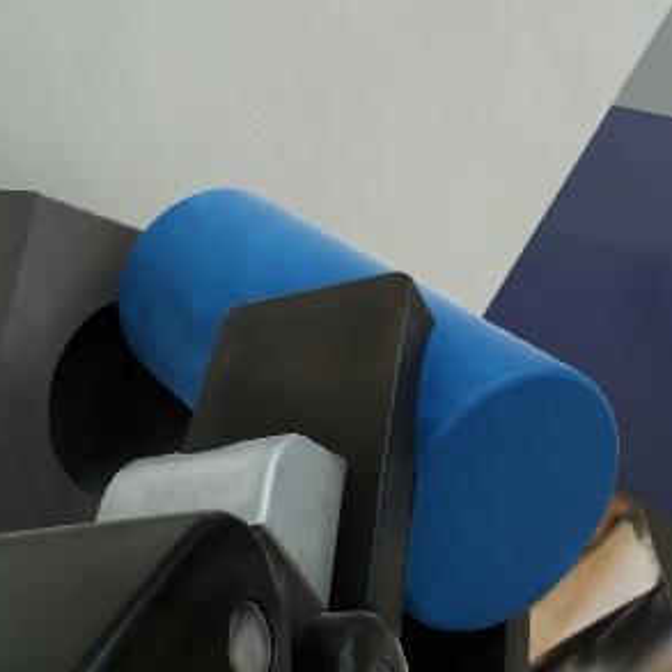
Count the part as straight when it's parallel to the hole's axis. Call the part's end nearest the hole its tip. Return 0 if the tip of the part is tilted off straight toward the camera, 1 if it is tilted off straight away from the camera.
1

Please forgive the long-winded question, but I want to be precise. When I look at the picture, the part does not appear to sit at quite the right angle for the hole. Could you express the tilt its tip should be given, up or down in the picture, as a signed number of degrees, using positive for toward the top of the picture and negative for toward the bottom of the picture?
-18°

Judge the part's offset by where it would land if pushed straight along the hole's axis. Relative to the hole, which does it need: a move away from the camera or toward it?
toward

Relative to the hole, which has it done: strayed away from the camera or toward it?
away

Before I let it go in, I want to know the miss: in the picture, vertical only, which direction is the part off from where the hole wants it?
Up

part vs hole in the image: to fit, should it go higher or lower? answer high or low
low
